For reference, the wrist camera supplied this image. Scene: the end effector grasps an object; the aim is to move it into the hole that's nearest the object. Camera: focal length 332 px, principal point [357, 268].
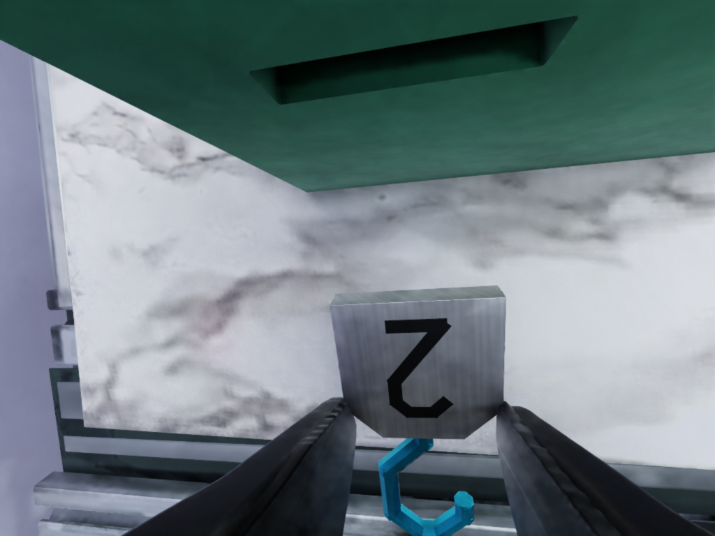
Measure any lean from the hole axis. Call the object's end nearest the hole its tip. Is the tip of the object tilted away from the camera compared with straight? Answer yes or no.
no
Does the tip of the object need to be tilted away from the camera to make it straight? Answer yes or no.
yes
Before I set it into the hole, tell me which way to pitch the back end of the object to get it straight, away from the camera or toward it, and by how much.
Toward the camera by 15°
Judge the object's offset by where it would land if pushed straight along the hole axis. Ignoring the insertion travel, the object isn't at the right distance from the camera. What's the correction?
Bring it closer to the camera.
